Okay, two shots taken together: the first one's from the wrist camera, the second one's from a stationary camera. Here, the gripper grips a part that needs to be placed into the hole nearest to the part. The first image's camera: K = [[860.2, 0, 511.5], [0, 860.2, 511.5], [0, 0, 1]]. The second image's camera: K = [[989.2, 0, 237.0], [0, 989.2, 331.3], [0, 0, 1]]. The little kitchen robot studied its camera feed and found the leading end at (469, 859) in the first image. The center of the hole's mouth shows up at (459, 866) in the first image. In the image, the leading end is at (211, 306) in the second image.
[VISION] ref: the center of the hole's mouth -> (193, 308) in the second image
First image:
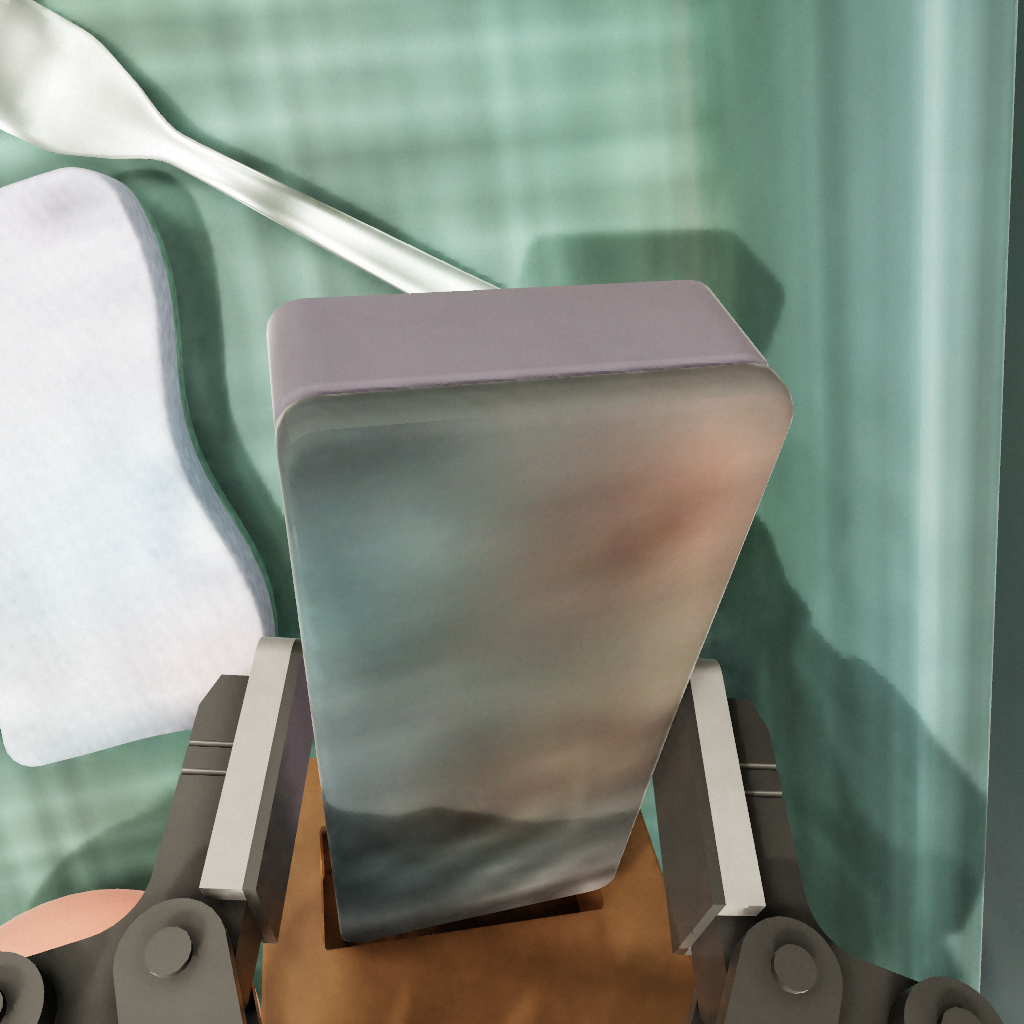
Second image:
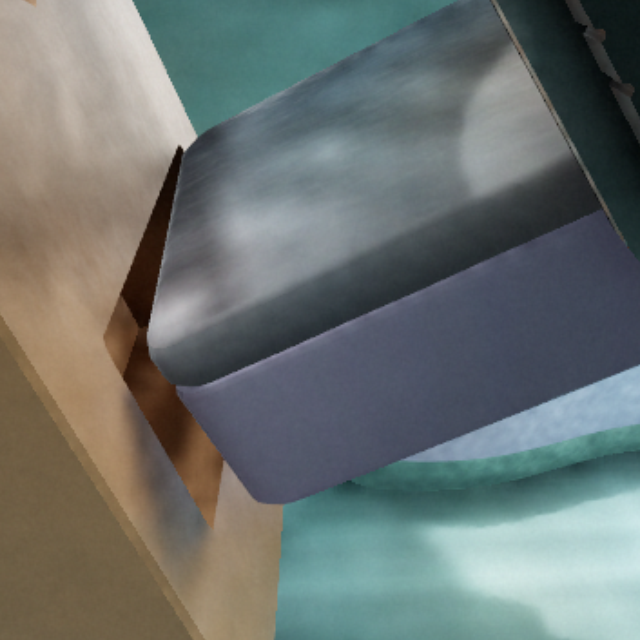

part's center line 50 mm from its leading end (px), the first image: (485, 719)
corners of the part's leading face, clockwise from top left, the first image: (334, 829), (572, 784), (607, 890), (347, 948)
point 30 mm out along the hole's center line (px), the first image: (469, 777)
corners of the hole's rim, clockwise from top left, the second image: (179, 141), (250, 288), (212, 532), (101, 341)
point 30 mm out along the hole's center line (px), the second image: (429, 226)
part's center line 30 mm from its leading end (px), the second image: (443, 197)
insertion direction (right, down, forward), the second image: [-0.91, 0.31, 0.28]
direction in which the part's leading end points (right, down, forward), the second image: [-0.87, 0.39, 0.29]
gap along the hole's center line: 2.8 mm
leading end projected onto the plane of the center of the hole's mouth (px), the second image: (190, 313)
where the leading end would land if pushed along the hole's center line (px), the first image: (468, 867)

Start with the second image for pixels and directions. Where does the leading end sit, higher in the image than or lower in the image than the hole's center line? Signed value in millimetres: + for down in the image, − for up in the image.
0.4

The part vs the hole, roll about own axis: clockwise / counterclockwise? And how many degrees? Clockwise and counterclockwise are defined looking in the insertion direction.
counterclockwise, 3°

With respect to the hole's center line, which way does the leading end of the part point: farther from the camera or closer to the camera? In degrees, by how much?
farther, 1°

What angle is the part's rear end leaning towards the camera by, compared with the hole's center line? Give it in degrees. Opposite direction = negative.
1

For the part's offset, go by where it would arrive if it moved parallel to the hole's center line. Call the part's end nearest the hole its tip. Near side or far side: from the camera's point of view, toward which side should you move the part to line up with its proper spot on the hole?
Far side
